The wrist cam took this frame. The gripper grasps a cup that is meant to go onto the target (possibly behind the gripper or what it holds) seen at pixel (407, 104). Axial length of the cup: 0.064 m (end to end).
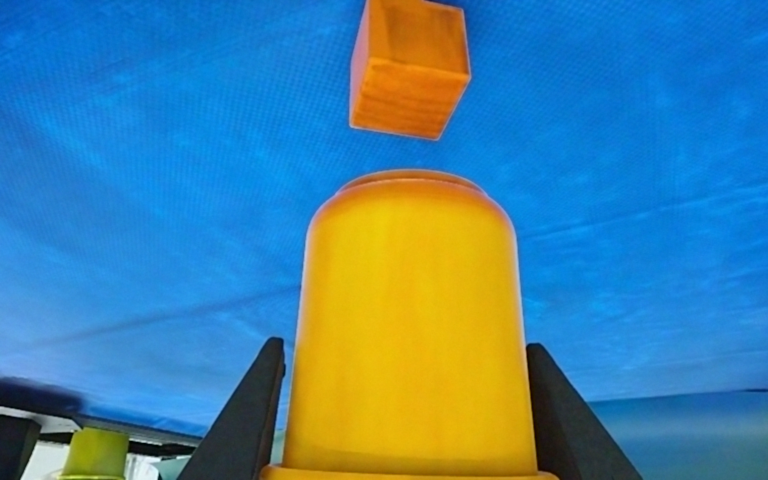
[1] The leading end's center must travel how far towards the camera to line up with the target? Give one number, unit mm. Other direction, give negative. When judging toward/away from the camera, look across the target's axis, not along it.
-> +8.9
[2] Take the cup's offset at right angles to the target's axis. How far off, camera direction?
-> 8.9 mm too far from the camera.
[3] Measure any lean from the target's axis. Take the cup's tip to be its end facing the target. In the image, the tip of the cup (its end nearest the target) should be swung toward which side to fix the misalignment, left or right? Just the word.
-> left
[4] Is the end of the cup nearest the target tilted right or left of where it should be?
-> right
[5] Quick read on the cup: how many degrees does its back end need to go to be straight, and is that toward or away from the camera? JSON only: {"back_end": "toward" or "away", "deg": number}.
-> {"back_end": "toward", "deg": 7}
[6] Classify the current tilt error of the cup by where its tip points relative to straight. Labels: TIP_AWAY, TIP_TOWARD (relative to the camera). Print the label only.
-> TIP_TOWARD
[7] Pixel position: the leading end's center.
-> (410, 205)
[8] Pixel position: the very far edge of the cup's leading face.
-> (412, 234)
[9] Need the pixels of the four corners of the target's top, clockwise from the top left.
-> (368, 58), (473, 77), (438, 142), (348, 128)
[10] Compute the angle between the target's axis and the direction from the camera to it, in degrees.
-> 47
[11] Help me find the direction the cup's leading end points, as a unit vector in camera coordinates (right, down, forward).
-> [0.03, -0.93, 0.36]
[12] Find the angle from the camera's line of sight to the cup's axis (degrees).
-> 65
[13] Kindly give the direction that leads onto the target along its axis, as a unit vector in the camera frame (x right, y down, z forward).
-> [-0.01, -0.88, 0.47]
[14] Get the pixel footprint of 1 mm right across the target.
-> 3.9
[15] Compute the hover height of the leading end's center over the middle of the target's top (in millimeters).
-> 24.8
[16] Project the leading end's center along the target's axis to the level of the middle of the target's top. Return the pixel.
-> (407, 127)
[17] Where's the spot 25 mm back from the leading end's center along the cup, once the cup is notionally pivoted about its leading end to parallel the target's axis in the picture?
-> (414, 300)
